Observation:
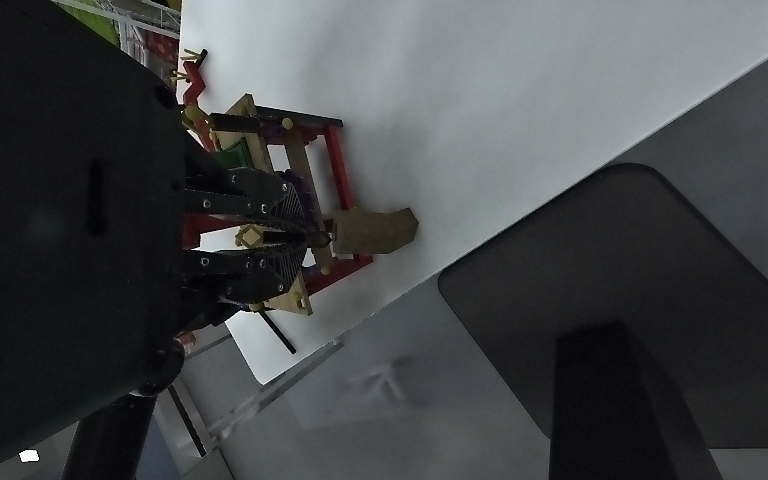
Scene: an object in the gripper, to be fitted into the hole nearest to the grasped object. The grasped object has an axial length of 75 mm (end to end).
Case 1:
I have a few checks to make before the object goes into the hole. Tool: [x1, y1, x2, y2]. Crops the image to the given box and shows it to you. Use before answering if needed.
[250, 190, 350, 290]
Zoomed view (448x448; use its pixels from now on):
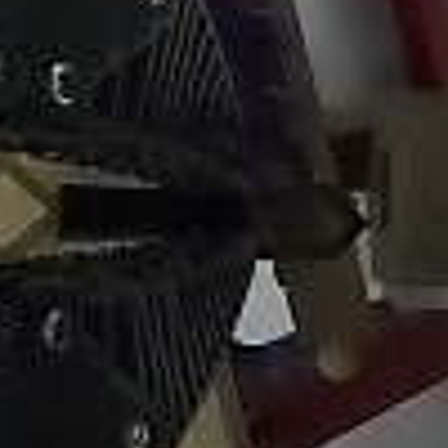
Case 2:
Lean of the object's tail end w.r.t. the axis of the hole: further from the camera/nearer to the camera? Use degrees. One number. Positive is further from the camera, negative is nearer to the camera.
-9.2
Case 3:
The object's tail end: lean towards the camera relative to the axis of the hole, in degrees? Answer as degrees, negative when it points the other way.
9.2
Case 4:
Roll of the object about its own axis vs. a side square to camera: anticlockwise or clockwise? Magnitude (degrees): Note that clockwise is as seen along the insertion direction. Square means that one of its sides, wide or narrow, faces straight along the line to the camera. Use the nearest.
Unclear from this view: probably between 6.0 degrees anticlockwise and 34.0 degrees anticlockwise. A closer look or another angle would help.
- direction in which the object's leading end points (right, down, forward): [0.85, 0.03, 0.53]
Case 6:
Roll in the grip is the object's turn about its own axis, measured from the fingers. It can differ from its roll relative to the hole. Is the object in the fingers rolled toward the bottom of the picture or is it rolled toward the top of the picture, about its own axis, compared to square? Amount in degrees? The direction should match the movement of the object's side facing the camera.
Unclear from this view: probably between 28.0 degrees up and 1.0 degrees down. I'd look again from closer, or from another side.
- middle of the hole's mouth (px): (385, 190)
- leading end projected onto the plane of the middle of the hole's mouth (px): (383, 224)
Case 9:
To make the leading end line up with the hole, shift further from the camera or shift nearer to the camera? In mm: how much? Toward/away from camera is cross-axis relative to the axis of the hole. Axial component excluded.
Hard to tell from this view: probably between 6.0 mm nearer and 13.0 mm further. A closer look or another angle would help.
